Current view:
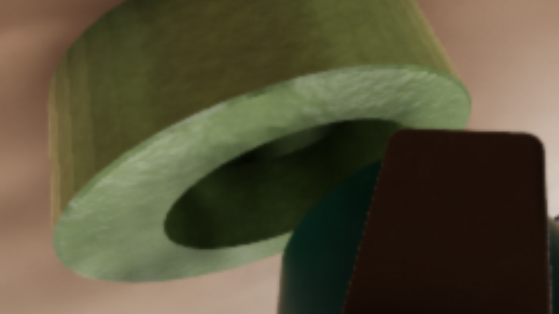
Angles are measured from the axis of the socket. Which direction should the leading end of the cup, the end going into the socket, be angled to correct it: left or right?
right
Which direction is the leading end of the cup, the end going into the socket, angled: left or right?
left
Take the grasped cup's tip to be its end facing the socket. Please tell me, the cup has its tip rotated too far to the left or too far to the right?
Too far to the left.
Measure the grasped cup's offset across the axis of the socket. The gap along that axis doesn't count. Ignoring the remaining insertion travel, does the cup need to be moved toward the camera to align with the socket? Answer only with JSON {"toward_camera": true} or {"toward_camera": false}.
{"toward_camera": false}
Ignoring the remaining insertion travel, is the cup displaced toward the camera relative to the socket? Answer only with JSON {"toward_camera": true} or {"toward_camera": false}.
{"toward_camera": true}
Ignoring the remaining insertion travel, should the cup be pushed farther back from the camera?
Yes.
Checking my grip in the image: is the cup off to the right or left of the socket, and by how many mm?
Right, 13.0 mm
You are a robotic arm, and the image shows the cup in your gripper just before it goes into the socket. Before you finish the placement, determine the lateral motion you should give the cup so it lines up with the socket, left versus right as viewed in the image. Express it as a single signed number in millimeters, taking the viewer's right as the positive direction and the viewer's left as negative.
-13.0 mm
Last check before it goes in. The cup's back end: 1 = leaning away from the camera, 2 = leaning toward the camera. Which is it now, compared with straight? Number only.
2
